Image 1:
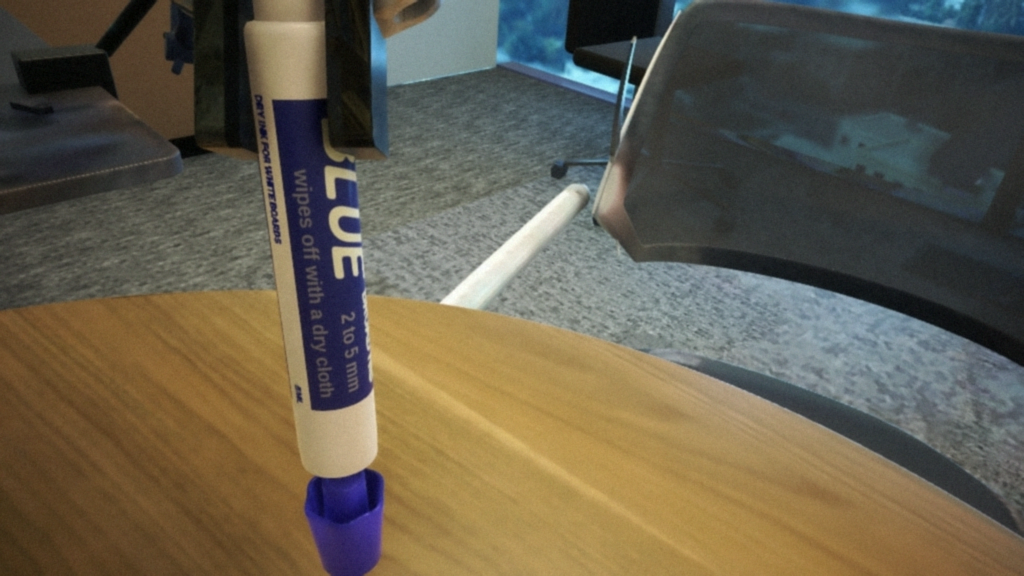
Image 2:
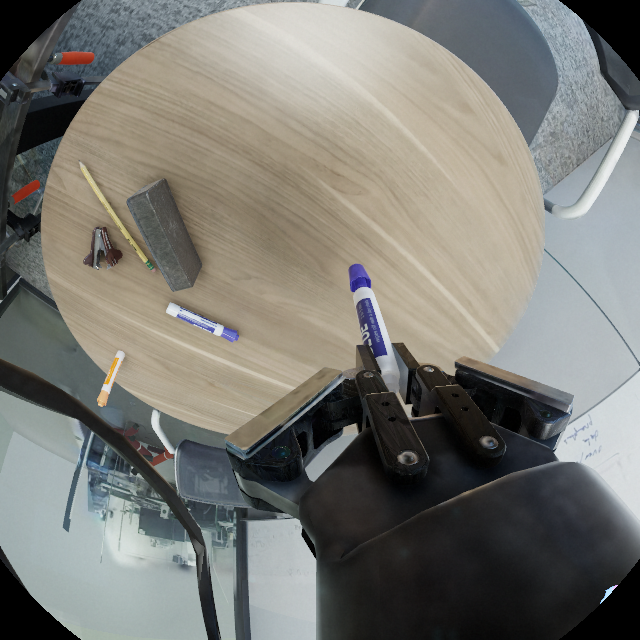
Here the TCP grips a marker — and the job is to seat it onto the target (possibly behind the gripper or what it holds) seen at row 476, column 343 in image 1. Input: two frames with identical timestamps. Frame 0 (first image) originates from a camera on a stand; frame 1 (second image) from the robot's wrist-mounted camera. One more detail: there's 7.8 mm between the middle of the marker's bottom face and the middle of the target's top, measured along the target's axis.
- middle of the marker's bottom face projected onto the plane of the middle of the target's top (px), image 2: (361, 290)
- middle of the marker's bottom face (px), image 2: (363, 295)

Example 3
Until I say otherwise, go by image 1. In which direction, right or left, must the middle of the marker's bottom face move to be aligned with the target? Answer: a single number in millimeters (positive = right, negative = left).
0.2
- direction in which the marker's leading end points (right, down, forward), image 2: [-0.01, -0.58, 0.81]

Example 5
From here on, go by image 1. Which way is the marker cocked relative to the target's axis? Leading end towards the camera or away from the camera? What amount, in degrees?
9 degrees towards

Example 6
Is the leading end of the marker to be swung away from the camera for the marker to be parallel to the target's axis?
yes

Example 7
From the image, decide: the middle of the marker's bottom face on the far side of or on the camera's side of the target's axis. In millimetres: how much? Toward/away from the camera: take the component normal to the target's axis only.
0.3 mm to the camera's side
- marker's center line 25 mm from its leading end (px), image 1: (329, 358)
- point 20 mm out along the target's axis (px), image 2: (366, 305)

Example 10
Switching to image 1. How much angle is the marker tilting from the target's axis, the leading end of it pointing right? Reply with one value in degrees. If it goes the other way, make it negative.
0
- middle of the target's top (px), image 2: (362, 289)
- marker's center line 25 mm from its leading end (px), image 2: (368, 313)
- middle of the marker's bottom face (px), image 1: (340, 454)
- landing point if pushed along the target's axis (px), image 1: (342, 477)
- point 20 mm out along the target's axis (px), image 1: (336, 413)
